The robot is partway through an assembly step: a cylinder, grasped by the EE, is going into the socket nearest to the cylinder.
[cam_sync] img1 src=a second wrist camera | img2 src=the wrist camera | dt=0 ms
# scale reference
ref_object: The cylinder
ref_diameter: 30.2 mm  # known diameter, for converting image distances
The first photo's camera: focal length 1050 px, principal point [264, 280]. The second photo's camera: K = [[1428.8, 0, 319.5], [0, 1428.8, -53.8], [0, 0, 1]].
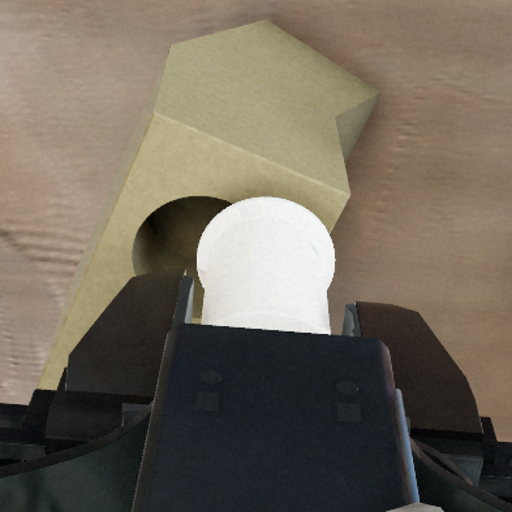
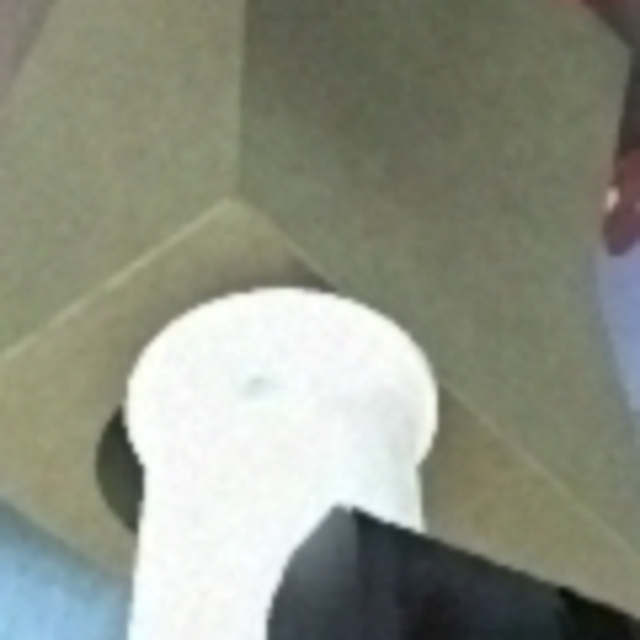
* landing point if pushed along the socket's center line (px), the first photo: [265, 250]
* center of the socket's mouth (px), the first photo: [200, 258]
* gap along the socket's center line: 4 mm
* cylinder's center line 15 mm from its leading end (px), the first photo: [265, 292]
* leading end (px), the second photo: [282, 403]
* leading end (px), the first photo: [265, 259]
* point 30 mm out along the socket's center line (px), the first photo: [193, 326]

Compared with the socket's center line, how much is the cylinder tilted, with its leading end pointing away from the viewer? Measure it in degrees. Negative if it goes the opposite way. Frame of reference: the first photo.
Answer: 0
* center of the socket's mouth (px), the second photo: [241, 469]

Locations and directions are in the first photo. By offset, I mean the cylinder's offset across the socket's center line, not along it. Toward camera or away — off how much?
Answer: 3 mm toward the camera.

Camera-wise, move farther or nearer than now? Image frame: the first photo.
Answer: Farther
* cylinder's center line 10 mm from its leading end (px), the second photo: [282, 486]
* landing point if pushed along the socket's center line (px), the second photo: [282, 371]

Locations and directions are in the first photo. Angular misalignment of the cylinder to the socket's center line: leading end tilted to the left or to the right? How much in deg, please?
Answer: 1 degree right
